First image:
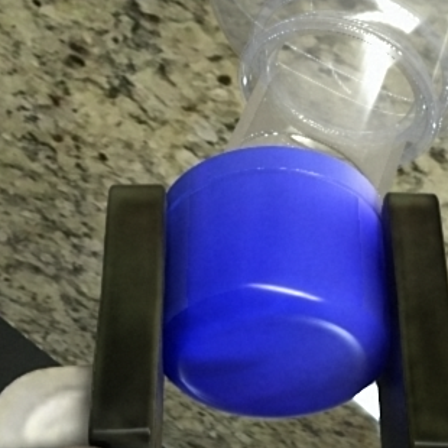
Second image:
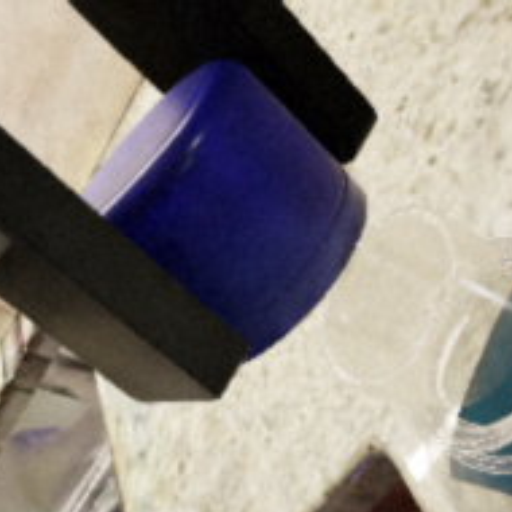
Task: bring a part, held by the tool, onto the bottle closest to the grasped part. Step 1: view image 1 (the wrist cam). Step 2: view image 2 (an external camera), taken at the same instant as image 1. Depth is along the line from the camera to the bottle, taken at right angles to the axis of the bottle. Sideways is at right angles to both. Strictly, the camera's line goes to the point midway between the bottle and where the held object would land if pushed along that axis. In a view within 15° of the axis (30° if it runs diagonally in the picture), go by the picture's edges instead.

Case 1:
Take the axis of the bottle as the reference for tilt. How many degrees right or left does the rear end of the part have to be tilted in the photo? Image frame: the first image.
18° left.
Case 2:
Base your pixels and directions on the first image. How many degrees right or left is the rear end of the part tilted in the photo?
18° right.
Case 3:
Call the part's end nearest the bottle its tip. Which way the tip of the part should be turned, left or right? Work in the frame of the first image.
It should be turned to the right.
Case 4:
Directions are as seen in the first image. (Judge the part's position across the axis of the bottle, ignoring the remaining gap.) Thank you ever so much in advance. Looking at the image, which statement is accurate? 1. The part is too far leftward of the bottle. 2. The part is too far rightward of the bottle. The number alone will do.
1
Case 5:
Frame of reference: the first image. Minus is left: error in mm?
-2.1 mm
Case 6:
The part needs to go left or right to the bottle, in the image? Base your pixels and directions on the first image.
Right
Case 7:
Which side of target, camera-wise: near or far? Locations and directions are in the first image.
Near.
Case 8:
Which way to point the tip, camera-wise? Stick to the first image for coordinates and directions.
Toward the camera.
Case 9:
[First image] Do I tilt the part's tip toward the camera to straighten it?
Yes.
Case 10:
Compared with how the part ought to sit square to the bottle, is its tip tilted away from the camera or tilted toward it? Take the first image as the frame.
Away from the camera
